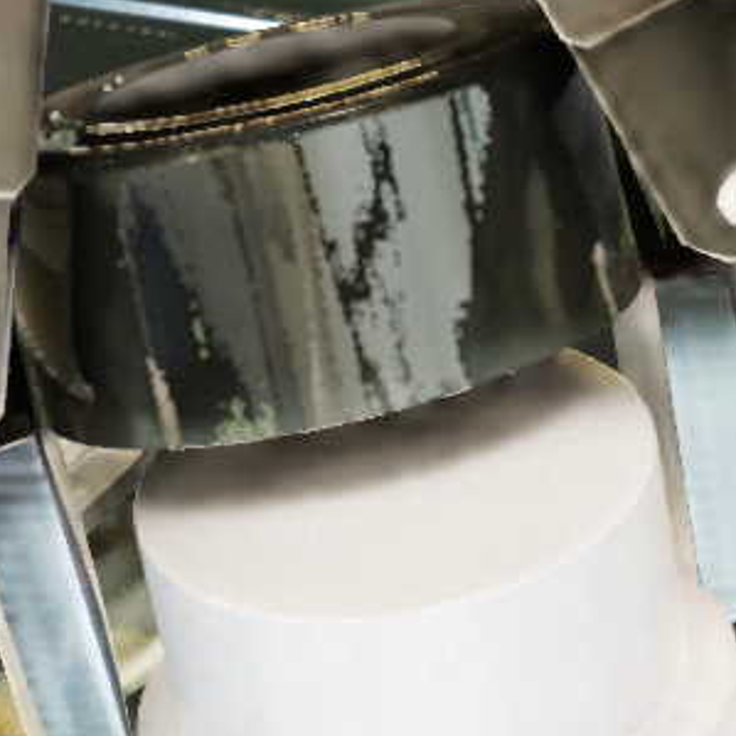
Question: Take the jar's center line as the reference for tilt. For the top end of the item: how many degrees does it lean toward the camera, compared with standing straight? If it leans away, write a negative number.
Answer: -15.7°

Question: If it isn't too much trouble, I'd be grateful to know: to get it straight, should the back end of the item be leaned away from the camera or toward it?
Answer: Toward

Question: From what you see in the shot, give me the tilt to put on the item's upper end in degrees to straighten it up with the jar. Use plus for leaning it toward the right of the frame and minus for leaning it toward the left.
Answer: 1.9°

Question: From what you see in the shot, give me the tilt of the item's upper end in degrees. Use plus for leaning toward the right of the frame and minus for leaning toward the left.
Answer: -1.9°

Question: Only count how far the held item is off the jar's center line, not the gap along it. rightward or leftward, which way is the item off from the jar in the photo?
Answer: leftward

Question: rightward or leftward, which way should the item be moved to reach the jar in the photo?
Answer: rightward

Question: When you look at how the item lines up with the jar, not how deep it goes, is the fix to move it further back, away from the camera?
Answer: No

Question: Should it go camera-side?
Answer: Yes.
